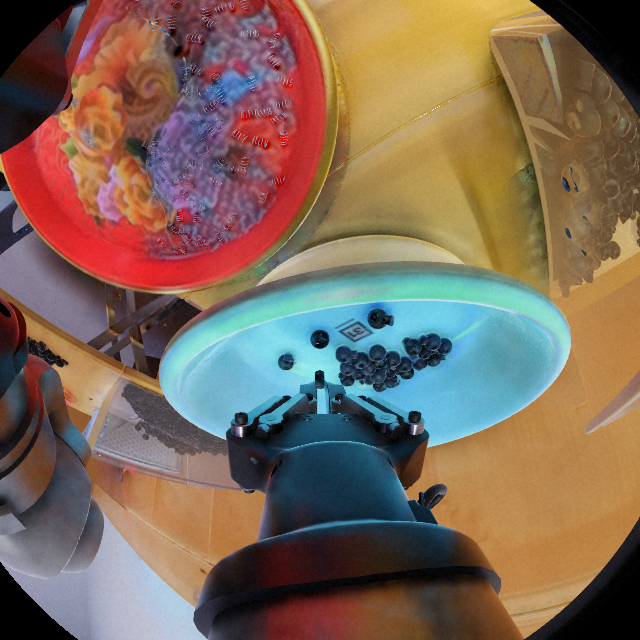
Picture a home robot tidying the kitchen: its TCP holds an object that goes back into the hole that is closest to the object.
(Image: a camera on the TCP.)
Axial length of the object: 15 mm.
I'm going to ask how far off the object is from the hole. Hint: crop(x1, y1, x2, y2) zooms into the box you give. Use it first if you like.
crop(270, 300, 370, 400)
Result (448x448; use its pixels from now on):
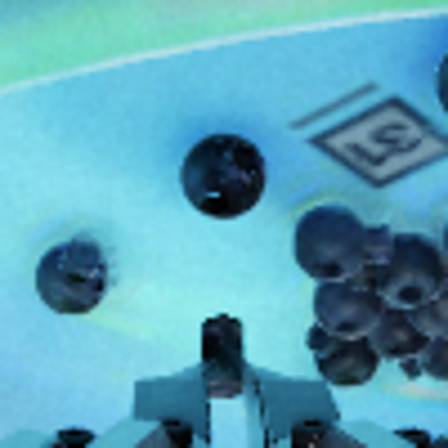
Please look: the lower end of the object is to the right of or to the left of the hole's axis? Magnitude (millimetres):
0.3 mm left
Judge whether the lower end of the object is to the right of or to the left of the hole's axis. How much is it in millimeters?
0.3 mm left
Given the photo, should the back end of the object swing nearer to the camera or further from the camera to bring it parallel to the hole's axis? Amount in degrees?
1° nearer
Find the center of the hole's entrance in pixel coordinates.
(223, 204)
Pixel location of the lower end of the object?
(222, 315)
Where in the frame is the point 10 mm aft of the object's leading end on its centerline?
(223, 363)
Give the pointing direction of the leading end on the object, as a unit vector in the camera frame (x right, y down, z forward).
[-0.02, -0.80, 0.60]
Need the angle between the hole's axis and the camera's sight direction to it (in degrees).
58
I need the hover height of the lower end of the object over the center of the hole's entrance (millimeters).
26.0
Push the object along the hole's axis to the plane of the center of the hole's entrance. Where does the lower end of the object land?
(222, 200)
